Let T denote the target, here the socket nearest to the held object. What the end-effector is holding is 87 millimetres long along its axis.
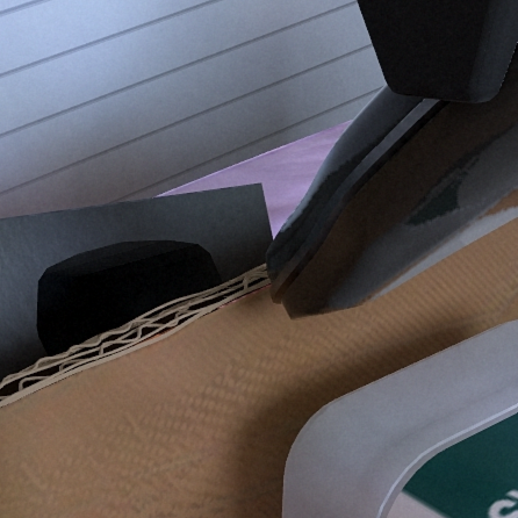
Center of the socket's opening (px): [135, 307]
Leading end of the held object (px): [283, 297]
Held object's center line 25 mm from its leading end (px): [382, 217]
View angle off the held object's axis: 45.1°
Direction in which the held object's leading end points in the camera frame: [-0.46, 0.43, 0.78]
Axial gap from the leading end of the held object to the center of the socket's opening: 37 mm
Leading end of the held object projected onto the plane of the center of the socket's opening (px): [138, 328]
